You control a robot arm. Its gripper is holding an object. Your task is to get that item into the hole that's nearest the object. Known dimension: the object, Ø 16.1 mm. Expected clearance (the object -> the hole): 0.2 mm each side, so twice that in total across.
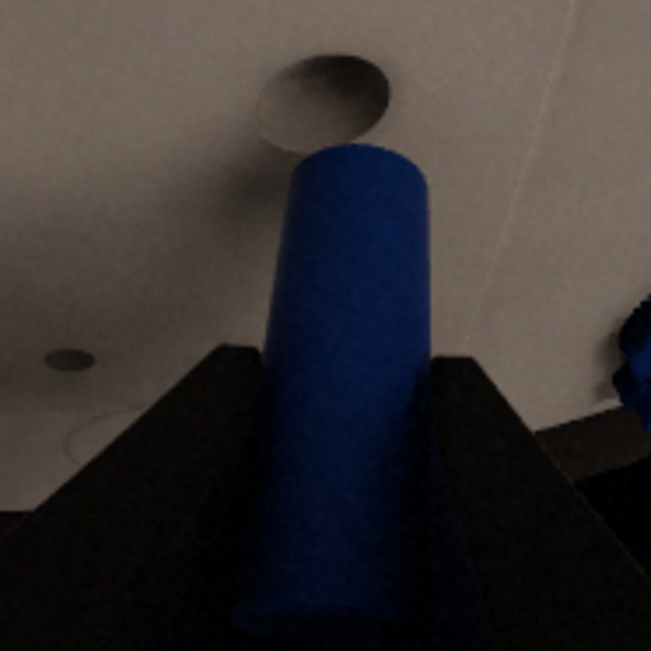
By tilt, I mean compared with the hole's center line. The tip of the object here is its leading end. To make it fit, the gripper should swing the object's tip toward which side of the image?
Left
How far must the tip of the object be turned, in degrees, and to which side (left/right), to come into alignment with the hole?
15 degrees, left
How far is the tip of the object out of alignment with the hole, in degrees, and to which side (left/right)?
15 degrees, right
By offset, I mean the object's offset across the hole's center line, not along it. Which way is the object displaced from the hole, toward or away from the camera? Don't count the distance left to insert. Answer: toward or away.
away
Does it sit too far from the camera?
Yes.
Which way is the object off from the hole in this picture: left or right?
right
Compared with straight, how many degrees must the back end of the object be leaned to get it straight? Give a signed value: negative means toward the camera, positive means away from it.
+8°
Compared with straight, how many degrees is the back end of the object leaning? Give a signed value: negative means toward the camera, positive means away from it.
-8°
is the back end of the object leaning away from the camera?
no
